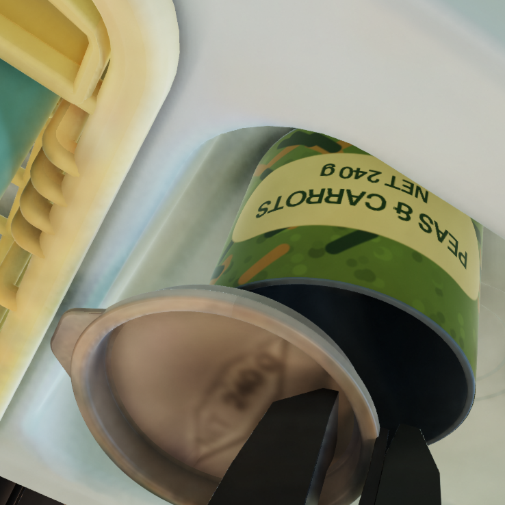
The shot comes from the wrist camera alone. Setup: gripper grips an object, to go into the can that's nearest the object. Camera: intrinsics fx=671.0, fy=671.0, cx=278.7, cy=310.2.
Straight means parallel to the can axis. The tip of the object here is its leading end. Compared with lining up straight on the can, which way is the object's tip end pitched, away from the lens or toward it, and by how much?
Away from the lens, 12°

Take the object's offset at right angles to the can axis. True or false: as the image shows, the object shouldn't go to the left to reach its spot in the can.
True
